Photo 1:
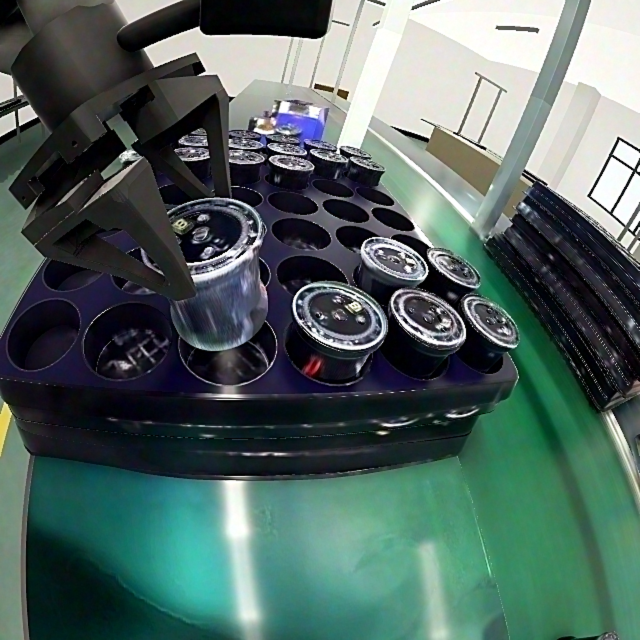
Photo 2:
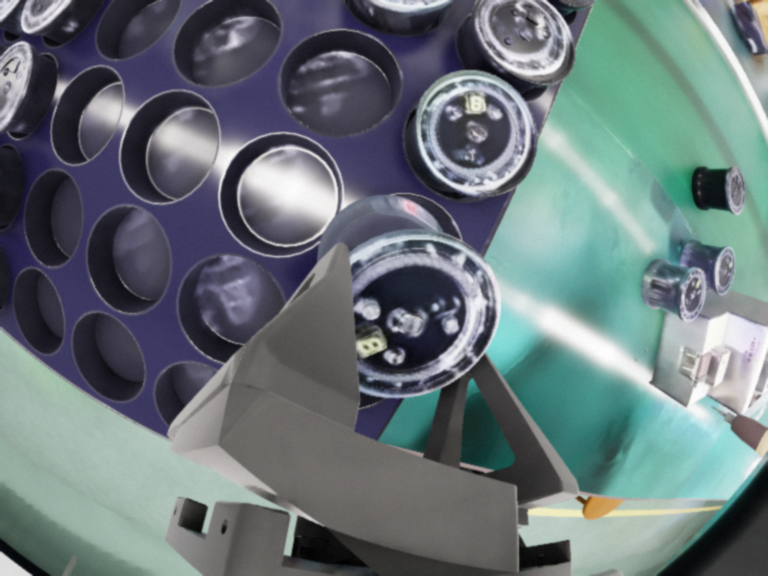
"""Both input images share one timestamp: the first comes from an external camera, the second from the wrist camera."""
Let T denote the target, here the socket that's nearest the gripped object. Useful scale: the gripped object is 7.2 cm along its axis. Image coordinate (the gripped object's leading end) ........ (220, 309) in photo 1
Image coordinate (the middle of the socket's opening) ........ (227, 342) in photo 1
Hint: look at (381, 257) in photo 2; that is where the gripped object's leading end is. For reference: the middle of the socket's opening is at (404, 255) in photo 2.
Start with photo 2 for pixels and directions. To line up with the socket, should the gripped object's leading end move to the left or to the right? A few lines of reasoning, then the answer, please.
Leading end at (381, 257), socket at (404, 255)
Gap along the axis ≈ 17.8 mm
Pushed straight in, it lands at (378, 253)
Its miss has a component of 26.9 px to the left
Scale that way ≈ 1.63 px/mm
Offset = 26.9 / 1.63 = 16.5 mm
Answer: right
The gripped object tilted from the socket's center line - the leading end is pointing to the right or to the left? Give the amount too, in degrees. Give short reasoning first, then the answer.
Leading end at (381, 257)
50 mm back along its center line: (400, 299)
If it were straight, that would be at (398, 275)
The difference has a component of 2.9 px to the right
At about 2.37 px/mm, that's 2.9 / 2.37 = 1.2 mm
Its rear end leans asin(1.2 / 50) = 1° that way, so its leading end points to the left
Answer: left, 1 degree
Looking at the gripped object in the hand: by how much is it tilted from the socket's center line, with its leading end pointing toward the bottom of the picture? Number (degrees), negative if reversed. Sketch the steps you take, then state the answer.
Leading end at (381, 257)
50 mm back along its center line: (400, 299)
If it were straight, that would be at (398, 275)
The difference has a component of 25.0 px toward the bottom of the picture
At about 2.34 px/mm, that's 25.0 / 2.34 = 10.7 mm
Its rear end leans asin(10.7 / 50) = 12° that way, so its leading end points toward the top of the picture
Answer: -12
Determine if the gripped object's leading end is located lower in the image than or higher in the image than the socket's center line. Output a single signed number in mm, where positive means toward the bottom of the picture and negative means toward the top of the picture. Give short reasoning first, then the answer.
Leading end at (381, 257), socket at (404, 255)
Gap along the axis ≈ 17.8 mm
Pushed straight in, it lands at (378, 253)
Its miss has a component of 2.7 px toward the top of the picture
Scale that way ≈ 1.63 px/mm
Offset = 2.7 / 1.63 = 1.7 mm
Answer: -1.7
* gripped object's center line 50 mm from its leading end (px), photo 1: (207, 259)
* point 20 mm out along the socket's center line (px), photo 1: (227, 323)
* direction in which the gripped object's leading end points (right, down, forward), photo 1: [-0.08, 0.59, 0.81]
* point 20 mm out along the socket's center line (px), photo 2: (412, 260)
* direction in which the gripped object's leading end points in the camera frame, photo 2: [-0.16, -0.44, 0.89]
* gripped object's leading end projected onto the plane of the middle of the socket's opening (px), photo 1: (220, 326)
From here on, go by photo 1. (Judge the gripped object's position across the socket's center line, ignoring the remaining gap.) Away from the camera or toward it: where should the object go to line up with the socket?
Toward it
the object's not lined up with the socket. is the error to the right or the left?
to the left
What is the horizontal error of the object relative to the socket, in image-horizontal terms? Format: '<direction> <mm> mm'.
left 5.7 mm
